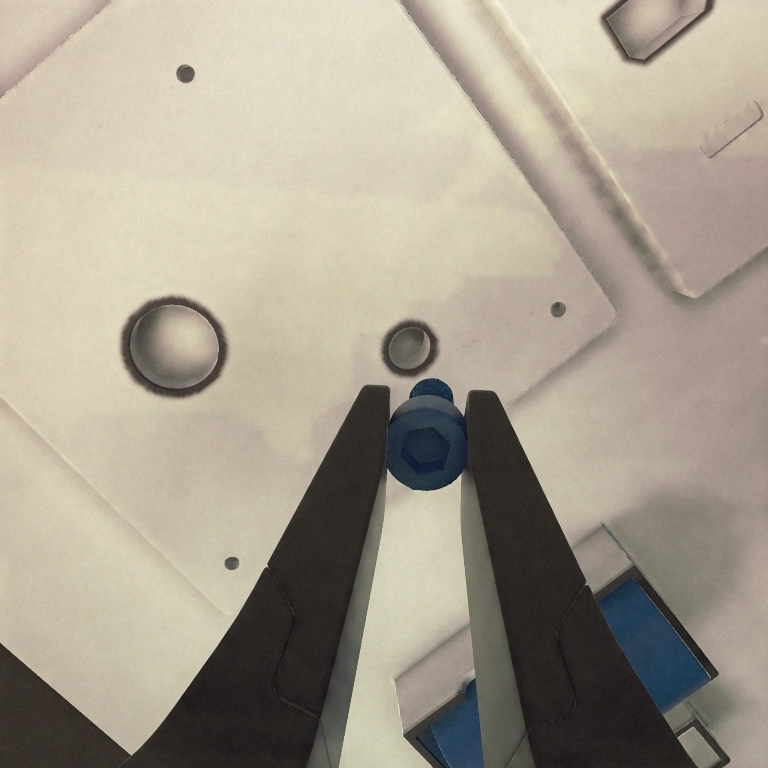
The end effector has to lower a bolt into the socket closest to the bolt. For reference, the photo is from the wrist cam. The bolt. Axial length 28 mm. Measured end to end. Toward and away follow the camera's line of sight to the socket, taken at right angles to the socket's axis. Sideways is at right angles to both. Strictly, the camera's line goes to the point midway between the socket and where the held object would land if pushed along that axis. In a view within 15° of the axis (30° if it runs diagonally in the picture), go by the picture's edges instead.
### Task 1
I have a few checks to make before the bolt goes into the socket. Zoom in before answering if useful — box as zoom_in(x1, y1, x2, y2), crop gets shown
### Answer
zoom_in(330, 260, 540, 470)
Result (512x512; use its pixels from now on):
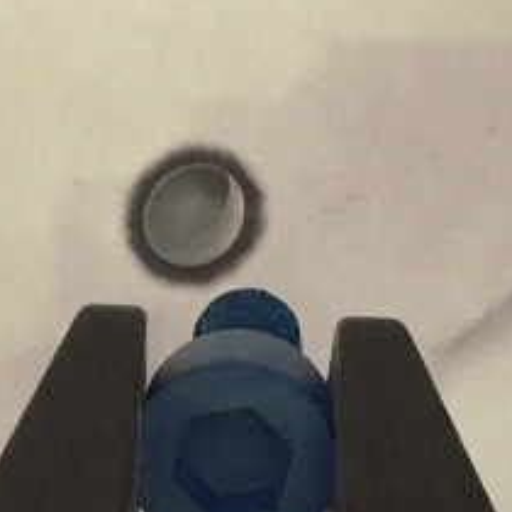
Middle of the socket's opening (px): (195, 217)
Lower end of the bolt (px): (247, 339)
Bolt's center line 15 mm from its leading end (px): (241, 399)
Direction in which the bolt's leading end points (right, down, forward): [0.08, -0.24, 0.97]
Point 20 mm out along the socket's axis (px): (230, 279)
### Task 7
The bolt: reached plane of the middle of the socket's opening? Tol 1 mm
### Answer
No
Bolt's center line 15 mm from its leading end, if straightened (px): (284, 407)
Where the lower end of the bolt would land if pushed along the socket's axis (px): (191, 234)
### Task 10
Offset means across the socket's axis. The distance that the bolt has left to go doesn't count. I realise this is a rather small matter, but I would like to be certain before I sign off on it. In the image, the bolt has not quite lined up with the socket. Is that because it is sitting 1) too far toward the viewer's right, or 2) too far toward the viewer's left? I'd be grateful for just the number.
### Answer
2
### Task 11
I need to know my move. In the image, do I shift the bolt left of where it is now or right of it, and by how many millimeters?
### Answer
Right of it, 1 mm
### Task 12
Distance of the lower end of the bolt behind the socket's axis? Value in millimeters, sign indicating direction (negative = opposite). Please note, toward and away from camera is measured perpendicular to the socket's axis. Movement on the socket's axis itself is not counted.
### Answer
1
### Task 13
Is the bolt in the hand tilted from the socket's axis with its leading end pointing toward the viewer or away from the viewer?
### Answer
Away
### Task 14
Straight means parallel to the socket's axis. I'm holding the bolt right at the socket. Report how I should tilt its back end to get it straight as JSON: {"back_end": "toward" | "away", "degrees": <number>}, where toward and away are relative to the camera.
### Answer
{"back_end": "away", "degrees": 7.1}
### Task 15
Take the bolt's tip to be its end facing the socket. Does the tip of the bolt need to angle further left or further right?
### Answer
Further left
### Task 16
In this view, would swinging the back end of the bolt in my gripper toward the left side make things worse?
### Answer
Yes
